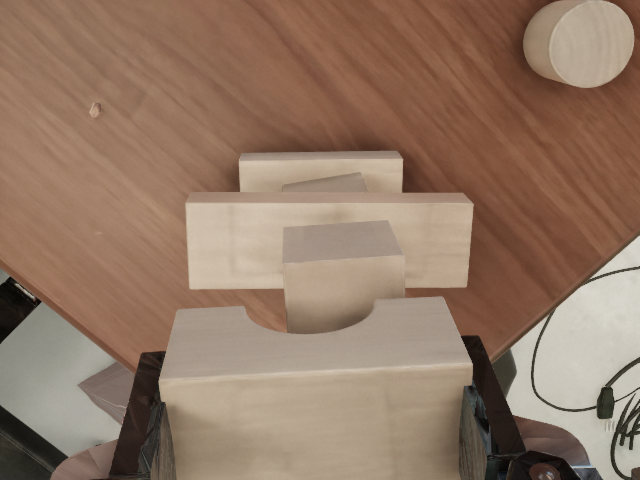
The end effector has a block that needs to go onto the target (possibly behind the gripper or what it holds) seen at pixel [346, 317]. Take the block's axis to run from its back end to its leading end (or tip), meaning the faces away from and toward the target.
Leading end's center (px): (312, 355)
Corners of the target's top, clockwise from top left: (280, 262), (405, 254), (408, 369), (289, 378)
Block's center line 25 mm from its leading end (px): (317, 422)
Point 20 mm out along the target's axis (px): (353, 356)
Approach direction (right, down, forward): [-0.04, -0.31, 0.95]
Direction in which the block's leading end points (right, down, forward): [-0.05, -0.41, 0.91]
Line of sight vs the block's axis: 33 deg
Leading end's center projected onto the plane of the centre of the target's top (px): (311, 344)

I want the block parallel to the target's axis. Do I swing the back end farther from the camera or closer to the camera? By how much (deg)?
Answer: Closer, 6 deg

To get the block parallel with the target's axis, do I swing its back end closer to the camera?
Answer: Yes

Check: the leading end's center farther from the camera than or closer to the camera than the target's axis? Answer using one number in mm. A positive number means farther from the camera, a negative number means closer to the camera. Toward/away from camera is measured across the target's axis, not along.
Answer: 5.9

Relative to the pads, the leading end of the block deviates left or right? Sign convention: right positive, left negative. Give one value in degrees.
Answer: 0

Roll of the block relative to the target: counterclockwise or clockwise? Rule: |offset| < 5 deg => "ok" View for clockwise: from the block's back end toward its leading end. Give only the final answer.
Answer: ok

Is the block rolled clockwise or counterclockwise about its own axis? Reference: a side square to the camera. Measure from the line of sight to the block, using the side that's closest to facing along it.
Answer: Clockwise
